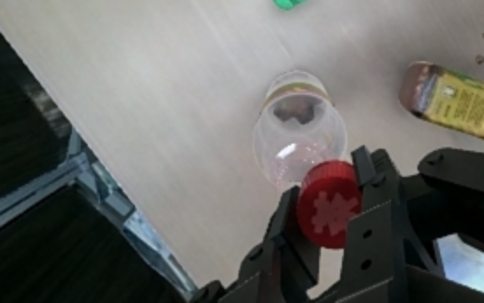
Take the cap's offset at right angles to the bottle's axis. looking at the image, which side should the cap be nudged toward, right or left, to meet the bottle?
left
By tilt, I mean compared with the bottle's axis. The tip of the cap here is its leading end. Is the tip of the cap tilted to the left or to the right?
The tip is tilted to the right.
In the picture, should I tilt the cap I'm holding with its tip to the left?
Yes
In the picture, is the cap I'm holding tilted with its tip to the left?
No
